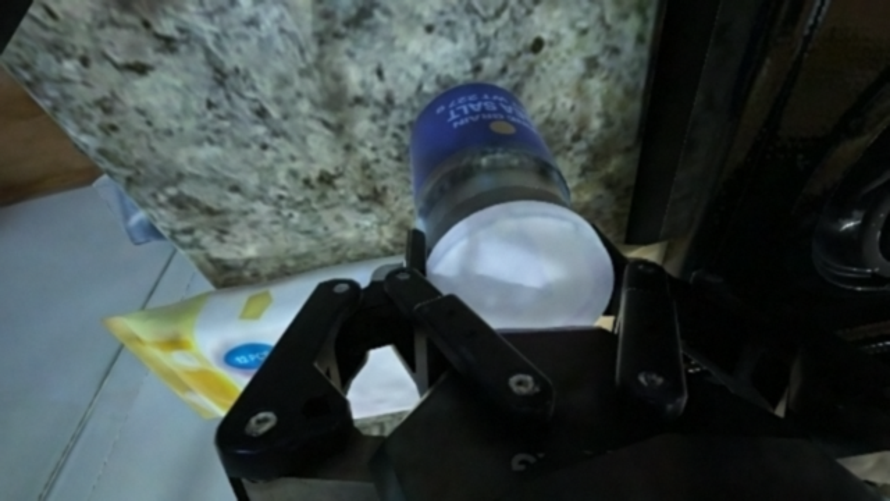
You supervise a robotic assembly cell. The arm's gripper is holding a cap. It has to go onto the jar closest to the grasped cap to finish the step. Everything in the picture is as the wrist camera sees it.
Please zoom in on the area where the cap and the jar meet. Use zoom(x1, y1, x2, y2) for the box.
zoom(280, 130, 580, 430)
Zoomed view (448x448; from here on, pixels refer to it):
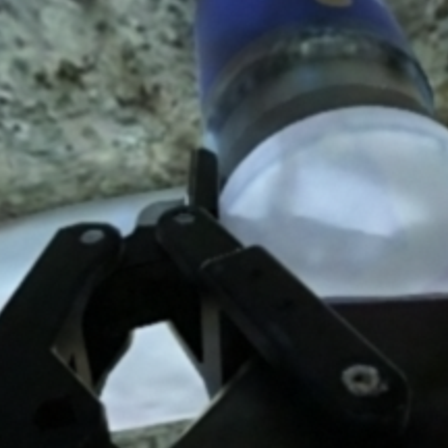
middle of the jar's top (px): [331, 177]
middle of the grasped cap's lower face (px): [347, 225]
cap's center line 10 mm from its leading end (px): [355, 252]
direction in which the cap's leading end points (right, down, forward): [-0.05, -0.56, 0.82]
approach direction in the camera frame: [-0.12, -0.69, 0.72]
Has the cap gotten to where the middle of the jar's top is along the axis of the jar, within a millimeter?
no
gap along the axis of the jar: 14.8 mm
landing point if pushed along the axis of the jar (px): [334, 184]
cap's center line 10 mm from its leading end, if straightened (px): [357, 257]
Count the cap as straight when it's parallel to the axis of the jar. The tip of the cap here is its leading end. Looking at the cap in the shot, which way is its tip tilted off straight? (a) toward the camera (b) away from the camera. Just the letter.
b
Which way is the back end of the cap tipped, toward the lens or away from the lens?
Toward the lens
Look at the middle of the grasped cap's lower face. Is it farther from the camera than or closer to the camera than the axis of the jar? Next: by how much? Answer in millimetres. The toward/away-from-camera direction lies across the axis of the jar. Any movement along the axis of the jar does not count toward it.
2.9 mm farther
